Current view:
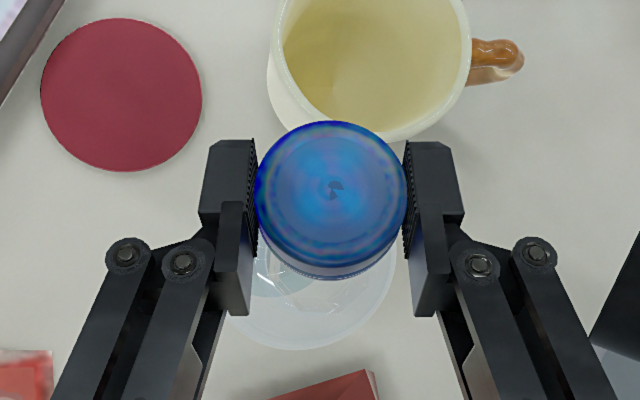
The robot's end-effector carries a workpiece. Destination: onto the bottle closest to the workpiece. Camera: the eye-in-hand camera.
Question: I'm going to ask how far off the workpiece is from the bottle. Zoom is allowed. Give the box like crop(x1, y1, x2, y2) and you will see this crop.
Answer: crop(160, 50, 510, 400)
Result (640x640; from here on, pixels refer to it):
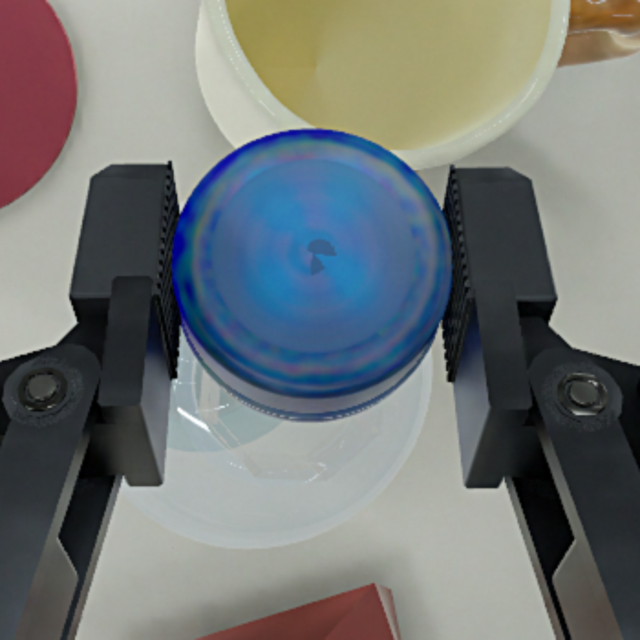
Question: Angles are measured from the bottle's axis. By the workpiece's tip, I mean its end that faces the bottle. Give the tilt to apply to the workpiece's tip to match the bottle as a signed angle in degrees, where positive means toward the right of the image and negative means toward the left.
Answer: -9°
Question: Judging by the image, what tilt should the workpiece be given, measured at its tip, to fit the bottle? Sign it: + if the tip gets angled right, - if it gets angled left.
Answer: -9°
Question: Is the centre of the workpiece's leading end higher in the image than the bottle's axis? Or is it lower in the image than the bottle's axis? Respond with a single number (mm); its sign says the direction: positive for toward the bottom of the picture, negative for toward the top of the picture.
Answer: -13.3
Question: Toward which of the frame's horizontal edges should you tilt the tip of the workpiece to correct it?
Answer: Toward the top edge
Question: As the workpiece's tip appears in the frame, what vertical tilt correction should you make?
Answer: Tip tilted up
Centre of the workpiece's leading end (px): (308, 296)
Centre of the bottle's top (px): (298, 391)
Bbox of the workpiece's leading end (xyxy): [181, 178, 435, 422]
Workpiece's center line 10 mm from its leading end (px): (311, 272)
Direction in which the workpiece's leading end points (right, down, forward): [-0.01, 0.29, 0.96]
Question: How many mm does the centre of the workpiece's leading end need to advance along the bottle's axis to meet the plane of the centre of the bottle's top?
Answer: Hard to tell from nearly end-on: probably 10 to 25 mm. A side view would settle it.
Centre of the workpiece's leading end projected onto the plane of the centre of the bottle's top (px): (288, 294)
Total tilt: 19°
